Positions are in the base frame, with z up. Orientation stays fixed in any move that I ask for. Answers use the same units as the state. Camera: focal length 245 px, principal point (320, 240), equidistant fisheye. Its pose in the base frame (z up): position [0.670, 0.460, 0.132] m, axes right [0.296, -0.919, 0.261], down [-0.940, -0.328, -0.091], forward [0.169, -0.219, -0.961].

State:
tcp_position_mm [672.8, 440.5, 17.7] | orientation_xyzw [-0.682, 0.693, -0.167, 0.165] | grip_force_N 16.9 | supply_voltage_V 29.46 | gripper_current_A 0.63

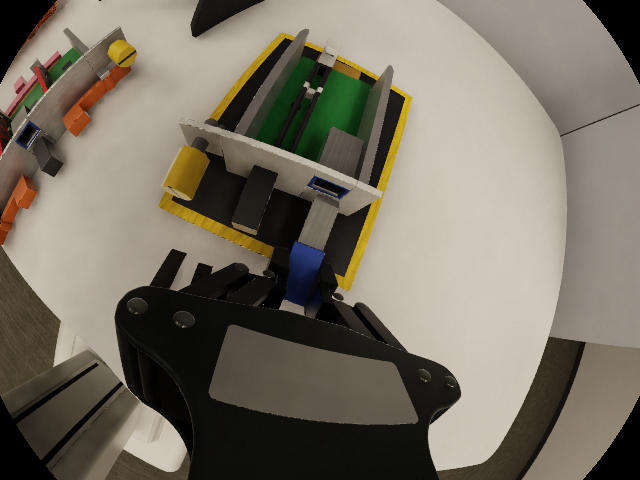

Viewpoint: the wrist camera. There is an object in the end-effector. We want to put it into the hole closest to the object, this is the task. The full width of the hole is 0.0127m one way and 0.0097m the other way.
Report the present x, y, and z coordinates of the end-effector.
[672.8, 440.5, 17.7]
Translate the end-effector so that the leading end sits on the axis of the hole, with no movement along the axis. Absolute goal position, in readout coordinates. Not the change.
[672.9, 442.7, 20.3]
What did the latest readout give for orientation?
[-0.682, 0.693, -0.167, 0.165]
